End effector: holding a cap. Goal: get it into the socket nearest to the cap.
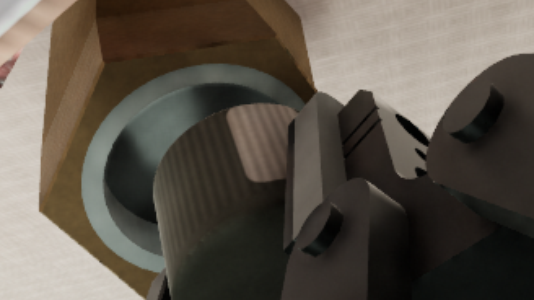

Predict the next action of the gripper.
Tilt the cap's tail end 4° right and 10° to the near side, pivoting on its leading end. Move the cap 5.7 mm left. Then push it straight in.
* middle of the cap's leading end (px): [246, 176]
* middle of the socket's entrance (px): [209, 175]
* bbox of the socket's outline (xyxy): [103, 82, 304, 259]
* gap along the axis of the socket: 7.3 mm
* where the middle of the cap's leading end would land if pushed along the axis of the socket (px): [236, 155]
